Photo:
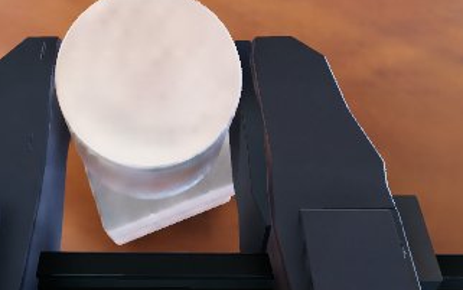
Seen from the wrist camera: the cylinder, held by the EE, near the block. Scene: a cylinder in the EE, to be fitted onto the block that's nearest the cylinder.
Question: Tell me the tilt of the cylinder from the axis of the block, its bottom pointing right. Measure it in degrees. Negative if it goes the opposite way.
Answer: -4
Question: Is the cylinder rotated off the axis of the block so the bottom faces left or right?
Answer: left
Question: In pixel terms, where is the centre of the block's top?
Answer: [152, 134]
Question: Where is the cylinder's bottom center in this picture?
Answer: [148, 119]
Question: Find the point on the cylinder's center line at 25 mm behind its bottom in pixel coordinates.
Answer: [147, 79]
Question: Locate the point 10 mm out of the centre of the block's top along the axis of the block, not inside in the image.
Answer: [149, 122]
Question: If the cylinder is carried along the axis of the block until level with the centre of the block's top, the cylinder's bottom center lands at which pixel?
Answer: [151, 133]
